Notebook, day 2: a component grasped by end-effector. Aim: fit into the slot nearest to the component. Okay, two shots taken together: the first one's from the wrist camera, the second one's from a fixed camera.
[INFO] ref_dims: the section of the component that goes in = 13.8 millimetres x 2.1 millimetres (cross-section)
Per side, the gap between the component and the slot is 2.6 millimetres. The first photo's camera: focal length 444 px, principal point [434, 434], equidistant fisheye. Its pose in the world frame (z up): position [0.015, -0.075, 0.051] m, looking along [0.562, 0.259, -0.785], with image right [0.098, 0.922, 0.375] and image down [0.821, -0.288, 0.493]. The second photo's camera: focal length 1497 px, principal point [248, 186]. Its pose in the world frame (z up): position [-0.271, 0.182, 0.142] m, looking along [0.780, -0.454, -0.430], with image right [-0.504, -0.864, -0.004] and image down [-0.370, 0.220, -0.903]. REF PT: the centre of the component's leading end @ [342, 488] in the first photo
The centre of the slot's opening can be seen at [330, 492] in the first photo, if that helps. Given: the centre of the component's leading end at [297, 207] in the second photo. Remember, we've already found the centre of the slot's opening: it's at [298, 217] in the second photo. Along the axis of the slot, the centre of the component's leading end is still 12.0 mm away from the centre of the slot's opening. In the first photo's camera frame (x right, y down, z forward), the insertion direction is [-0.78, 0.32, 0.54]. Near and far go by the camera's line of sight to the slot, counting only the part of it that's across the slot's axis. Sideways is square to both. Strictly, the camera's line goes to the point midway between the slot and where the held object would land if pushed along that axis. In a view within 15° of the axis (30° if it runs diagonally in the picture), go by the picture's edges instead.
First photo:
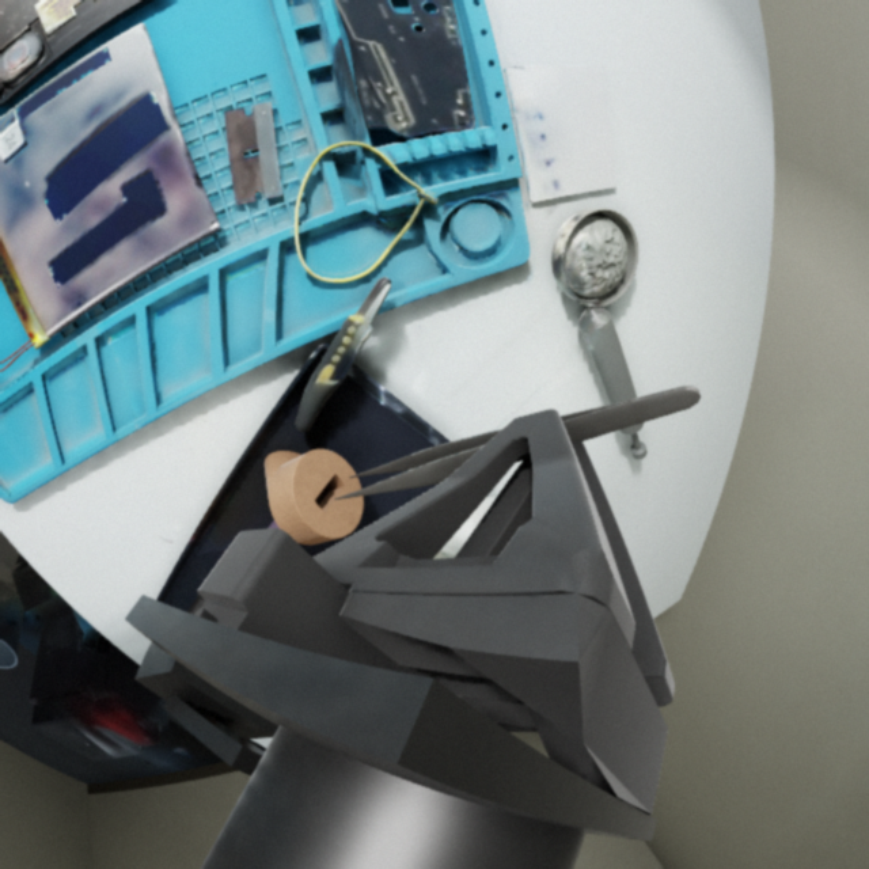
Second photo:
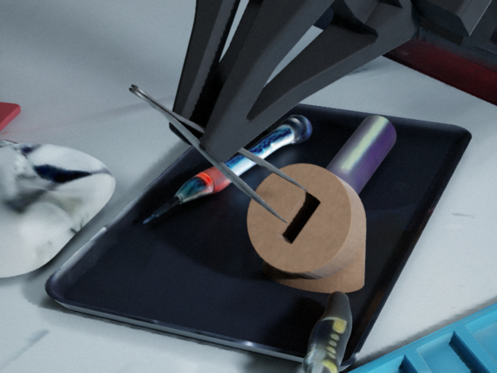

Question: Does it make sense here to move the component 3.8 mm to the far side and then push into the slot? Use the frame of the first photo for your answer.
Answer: Not yet. Swing the component's tail end 4 degrees toward the top of the picture, pivoting on its leading end. Turn it 3 degrees clockwise, as seen from its tail end. Then make that move, and slide it straight in.
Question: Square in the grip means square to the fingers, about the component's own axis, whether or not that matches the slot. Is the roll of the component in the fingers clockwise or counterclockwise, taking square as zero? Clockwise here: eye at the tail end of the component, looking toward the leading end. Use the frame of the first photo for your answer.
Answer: clockwise
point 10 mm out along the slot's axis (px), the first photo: [345, 487]
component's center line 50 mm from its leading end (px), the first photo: [440, 463]
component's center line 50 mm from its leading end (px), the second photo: [246, 170]
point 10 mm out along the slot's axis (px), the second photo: [289, 213]
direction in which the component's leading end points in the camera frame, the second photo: [0.35, 0.25, 0.90]
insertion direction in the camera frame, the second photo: [0.34, 0.18, 0.92]
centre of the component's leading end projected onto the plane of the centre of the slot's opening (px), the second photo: [307, 212]
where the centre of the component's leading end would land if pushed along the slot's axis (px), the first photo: [324, 494]
